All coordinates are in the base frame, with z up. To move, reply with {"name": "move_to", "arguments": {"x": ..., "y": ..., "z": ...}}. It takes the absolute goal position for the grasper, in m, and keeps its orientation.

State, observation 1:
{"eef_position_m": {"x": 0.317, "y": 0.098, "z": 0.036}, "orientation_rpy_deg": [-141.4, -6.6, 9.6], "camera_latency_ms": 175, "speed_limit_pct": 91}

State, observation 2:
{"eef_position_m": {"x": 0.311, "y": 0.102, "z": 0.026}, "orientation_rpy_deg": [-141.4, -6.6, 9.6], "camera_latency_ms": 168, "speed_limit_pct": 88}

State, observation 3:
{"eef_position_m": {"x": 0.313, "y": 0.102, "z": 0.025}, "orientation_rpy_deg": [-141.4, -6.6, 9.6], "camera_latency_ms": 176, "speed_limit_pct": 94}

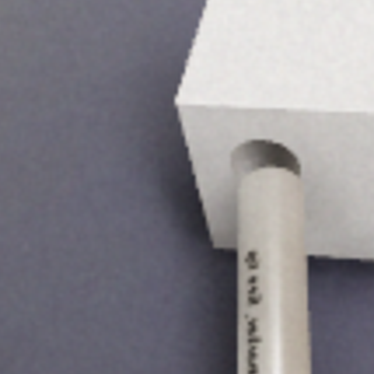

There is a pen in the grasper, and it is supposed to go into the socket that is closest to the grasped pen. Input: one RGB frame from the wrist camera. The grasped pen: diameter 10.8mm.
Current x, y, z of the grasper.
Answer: {"x": 0.313, "y": 0.102, "z": 0.025}
